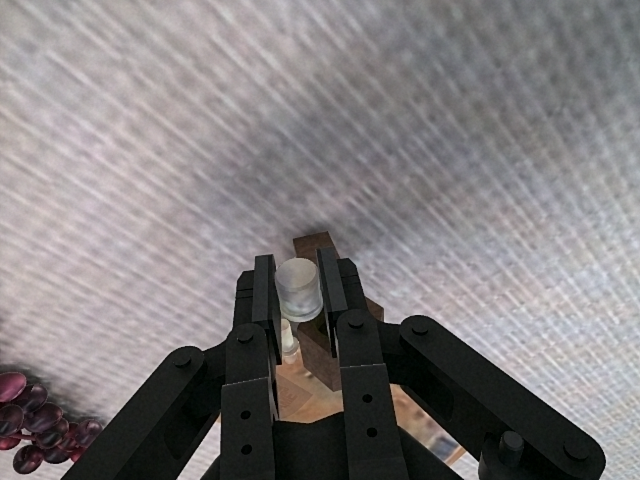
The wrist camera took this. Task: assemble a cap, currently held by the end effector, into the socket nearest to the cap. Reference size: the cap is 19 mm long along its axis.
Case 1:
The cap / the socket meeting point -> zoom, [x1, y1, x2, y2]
[210, 210, 430, 430]
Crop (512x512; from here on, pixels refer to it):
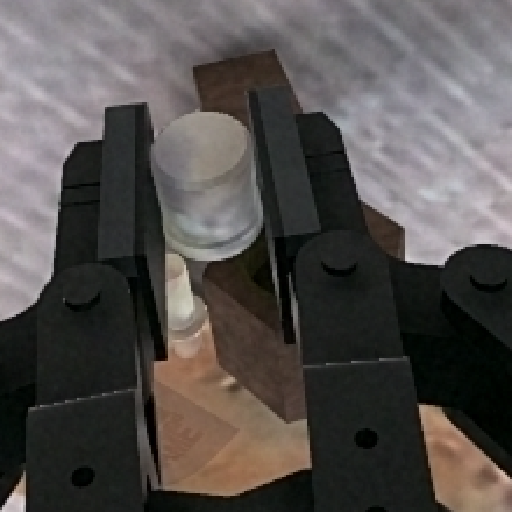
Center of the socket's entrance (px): x=304, y=250
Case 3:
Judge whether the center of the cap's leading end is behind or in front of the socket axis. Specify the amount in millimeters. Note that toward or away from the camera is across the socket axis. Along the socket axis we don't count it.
0.6 mm in front
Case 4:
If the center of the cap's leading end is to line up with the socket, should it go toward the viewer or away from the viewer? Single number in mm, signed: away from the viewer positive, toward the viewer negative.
0.6
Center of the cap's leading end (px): x=212, y=220
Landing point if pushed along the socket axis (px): x=220, y=265
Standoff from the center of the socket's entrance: 11.3 mm
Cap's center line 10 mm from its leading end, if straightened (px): x=205, y=177
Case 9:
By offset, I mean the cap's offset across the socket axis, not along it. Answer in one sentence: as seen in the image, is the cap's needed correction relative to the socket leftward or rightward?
Its needed correction is rightward.
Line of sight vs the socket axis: 43°
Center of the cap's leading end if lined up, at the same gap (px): x=299, y=205
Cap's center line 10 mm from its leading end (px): x=206, y=180
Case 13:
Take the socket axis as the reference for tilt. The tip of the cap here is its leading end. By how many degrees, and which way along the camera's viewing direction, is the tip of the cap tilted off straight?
5° away from the camera
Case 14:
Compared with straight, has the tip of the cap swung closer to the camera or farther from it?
farther
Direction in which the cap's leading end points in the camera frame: [0.08, 0.73, 0.68]
